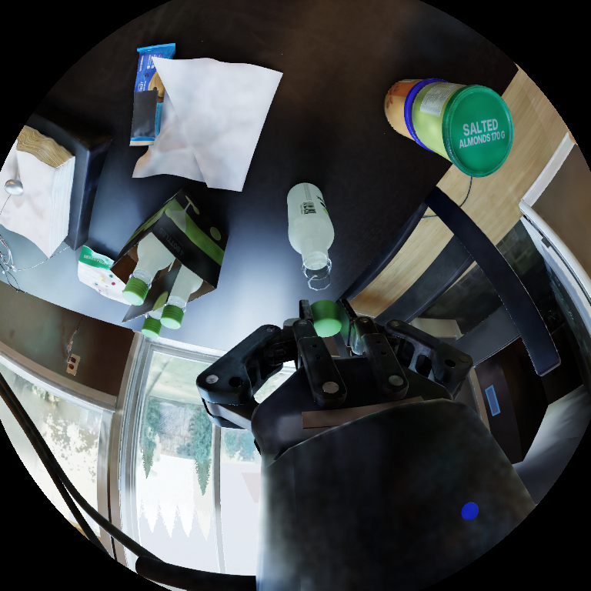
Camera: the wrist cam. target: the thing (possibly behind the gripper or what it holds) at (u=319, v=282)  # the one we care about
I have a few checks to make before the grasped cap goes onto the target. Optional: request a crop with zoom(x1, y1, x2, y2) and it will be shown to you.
zoom(280, 260, 380, 360)
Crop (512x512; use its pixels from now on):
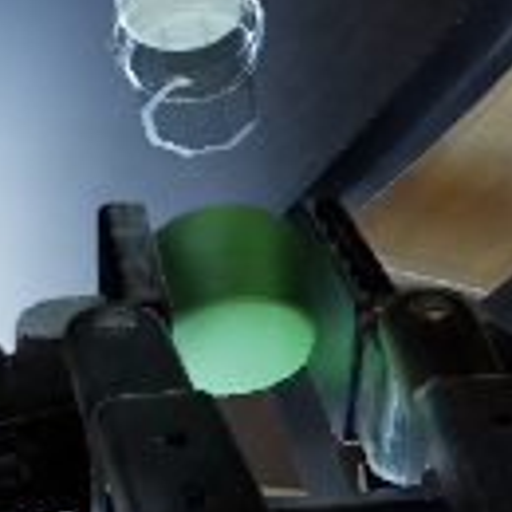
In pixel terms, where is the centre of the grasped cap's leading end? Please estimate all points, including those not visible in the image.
(220, 257)
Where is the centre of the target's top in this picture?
(201, 115)
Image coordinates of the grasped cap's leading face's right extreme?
(302, 243)
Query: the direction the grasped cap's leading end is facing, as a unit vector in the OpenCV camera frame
[-0.04, -0.72, 0.70]
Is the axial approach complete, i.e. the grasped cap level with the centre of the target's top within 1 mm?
no
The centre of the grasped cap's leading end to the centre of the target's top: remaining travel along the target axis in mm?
26 mm
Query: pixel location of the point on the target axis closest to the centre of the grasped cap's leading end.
(221, 244)
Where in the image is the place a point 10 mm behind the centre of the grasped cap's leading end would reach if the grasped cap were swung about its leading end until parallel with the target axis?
(228, 312)
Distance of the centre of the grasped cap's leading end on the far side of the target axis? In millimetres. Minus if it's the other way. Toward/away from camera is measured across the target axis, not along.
3
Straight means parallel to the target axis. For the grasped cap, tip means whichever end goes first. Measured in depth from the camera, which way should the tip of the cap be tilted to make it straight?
Toward the camera
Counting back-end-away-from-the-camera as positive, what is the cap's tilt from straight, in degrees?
-6 degrees
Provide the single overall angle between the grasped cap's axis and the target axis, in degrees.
6
